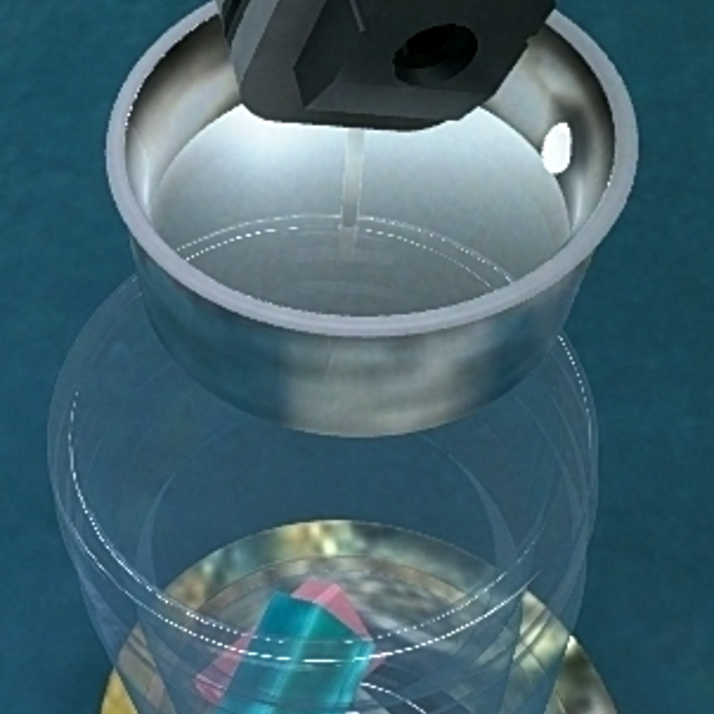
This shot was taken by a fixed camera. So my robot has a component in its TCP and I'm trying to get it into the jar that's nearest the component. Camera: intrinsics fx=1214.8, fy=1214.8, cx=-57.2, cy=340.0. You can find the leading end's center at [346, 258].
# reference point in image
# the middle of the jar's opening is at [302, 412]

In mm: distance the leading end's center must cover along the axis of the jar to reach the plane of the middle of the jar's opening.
10.0 mm

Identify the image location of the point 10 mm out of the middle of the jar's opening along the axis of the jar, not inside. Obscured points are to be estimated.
[298, 366]

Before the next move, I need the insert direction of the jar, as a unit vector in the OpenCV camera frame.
[0.28, 0.55, 0.79]

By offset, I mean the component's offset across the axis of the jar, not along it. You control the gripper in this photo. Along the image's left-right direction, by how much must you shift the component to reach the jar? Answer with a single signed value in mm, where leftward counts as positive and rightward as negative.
+5.9 mm

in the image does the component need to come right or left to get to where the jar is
left

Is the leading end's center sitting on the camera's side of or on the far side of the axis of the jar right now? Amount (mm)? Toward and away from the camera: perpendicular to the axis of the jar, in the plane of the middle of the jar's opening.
far side, 14.4 mm

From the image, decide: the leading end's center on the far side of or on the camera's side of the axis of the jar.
far side

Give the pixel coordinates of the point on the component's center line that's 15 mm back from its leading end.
[353, 171]

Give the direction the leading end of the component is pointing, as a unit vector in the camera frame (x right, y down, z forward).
[0.22, 0.56, 0.80]

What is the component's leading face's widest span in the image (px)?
436 px

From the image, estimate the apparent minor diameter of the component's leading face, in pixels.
328 px

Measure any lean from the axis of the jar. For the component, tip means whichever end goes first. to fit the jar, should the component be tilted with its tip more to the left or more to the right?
right

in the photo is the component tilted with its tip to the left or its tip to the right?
left

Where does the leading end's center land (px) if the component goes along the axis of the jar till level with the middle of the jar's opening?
[348, 307]
